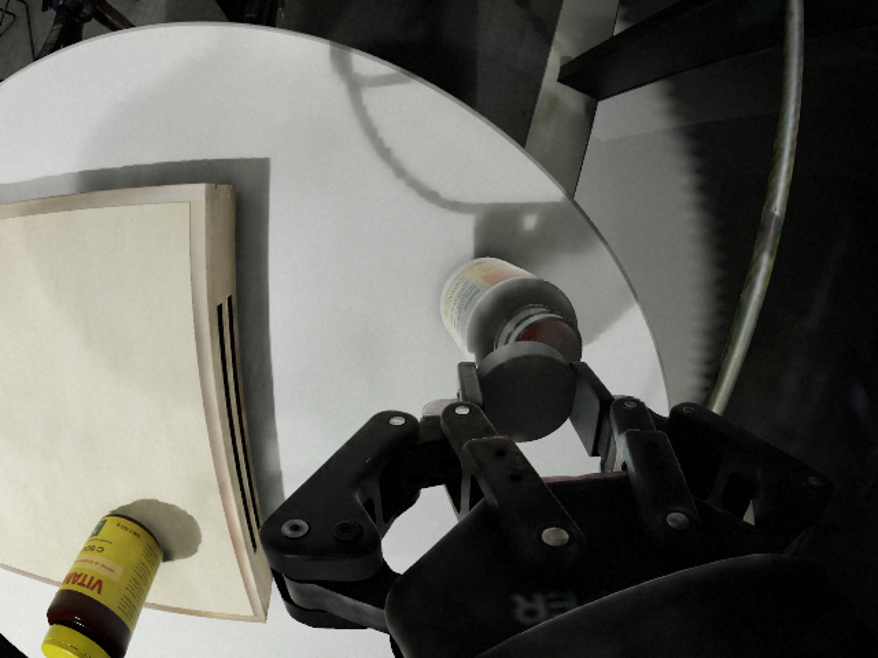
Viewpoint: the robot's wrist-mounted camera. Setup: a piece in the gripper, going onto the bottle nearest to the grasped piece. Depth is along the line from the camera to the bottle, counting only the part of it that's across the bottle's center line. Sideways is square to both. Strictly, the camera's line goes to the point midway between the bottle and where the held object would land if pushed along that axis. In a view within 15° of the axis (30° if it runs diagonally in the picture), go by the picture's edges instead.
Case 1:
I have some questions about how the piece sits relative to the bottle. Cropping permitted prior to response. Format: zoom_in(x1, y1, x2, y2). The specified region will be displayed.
zoom_in(380, 190, 620, 430)
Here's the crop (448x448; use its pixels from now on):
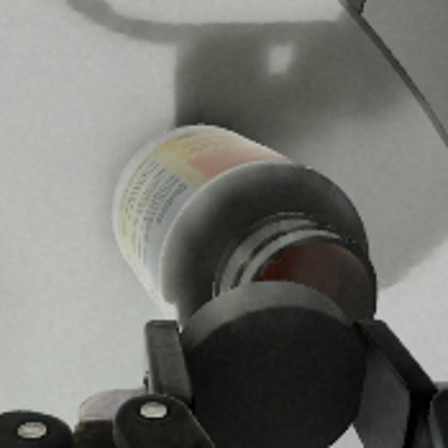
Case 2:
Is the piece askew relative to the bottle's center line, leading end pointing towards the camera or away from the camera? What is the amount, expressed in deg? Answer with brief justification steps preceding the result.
Leading end at (264, 365)
10 mm back along its center line: (272, 391)
If it were straight, that would be at (280, 386)
The difference has a component of 0.9 px towards the camera
At about 4.08 px/mm, that's 0.9 / 4.08 = 0.2 mm
Its tail end leans asin(0.2 / 10) = 1° that way, so its leading end points away from the camera
=> Away, 1 deg
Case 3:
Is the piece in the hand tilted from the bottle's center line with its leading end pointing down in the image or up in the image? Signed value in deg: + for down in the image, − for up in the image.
-11
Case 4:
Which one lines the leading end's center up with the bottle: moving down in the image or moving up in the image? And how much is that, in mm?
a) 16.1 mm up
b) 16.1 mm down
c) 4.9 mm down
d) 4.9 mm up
a
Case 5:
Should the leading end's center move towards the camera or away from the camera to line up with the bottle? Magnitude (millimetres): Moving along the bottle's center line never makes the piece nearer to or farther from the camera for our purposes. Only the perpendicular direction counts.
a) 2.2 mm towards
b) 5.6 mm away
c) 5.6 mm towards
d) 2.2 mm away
b
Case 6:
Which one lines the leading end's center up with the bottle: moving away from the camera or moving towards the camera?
Away
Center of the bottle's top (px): (311, 309)
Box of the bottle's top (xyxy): [239, 236, 379, 378]
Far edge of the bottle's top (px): (353, 355)
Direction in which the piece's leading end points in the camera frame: [-0.02, -0.41, 0.91]
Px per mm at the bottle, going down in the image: 4.4
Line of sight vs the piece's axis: 34 deg
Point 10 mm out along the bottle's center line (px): (329, 325)
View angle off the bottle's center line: 32 deg
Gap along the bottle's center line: 11.7 mm
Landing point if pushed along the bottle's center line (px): (246, 344)
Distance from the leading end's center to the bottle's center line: 17.0 mm
